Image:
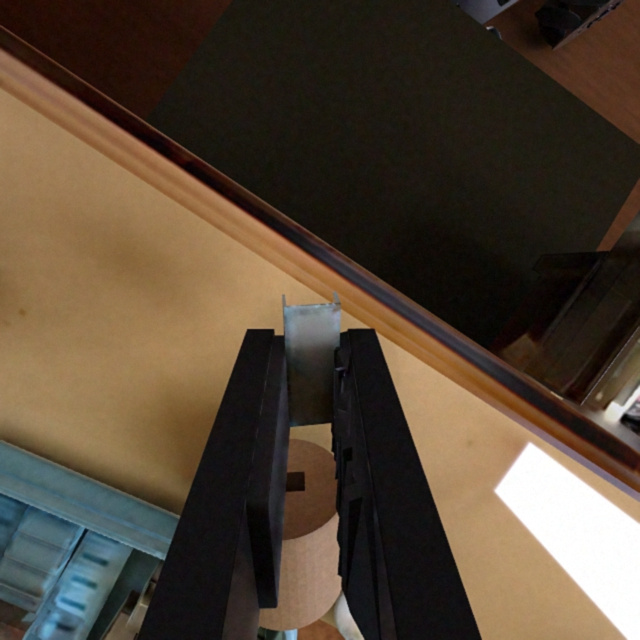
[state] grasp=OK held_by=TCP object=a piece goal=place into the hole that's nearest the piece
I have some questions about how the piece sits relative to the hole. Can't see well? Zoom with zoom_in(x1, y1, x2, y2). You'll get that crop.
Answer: zoom_in(140, 270, 450, 580)
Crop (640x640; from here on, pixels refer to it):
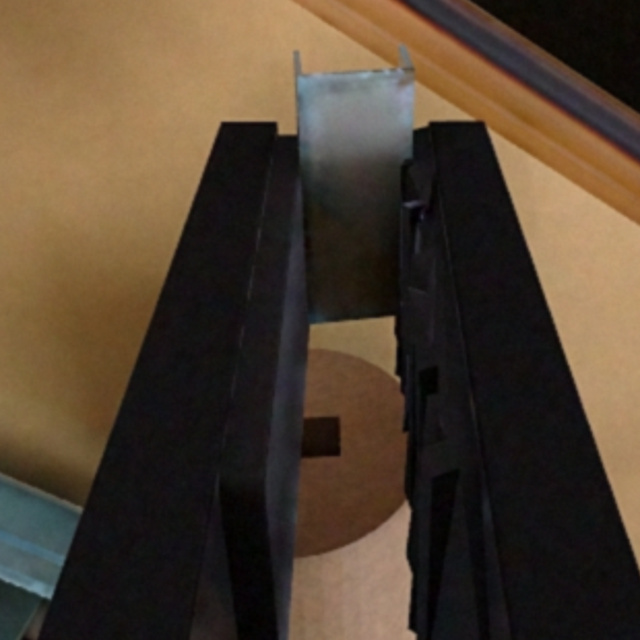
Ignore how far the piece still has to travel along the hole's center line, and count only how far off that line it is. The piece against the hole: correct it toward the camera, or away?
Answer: away
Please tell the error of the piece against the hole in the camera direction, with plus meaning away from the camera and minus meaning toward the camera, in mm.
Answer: -2.7 mm
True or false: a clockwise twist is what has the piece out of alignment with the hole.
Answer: False
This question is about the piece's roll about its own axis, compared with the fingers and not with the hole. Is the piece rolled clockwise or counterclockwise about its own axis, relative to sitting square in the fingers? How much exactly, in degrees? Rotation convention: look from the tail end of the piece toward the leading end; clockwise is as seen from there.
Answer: counterclockwise, 7.0 degrees
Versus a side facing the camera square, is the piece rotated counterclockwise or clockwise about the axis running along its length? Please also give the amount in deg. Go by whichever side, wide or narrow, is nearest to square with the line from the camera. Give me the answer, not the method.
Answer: counterclockwise, 6.6 degrees
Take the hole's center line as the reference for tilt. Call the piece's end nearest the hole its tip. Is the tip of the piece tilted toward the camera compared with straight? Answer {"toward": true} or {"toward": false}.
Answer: {"toward": false}
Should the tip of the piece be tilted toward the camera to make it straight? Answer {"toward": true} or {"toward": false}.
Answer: {"toward": true}
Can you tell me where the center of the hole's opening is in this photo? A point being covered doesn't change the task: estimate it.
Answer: (294, 438)
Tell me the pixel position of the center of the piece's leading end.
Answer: (354, 301)
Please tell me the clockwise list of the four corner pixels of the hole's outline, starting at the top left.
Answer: (249, 421), (339, 416), (341, 455), (245, 461)
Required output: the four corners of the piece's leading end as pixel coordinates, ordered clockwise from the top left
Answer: (304, 289), (398, 280), (407, 315), (308, 324)
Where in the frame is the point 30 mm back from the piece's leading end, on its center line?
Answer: (352, 85)
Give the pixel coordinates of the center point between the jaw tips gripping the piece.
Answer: (353, 225)
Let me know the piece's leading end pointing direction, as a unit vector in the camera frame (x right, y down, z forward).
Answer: [0.00, 0.88, 0.48]
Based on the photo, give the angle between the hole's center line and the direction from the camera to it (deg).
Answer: 43.7 degrees
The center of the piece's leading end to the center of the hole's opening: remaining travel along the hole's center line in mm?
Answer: 24.6 mm
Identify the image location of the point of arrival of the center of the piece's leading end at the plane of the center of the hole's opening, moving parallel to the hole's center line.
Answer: (357, 448)
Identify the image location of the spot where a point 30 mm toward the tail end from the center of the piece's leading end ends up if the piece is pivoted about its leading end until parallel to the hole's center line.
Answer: (350, 77)
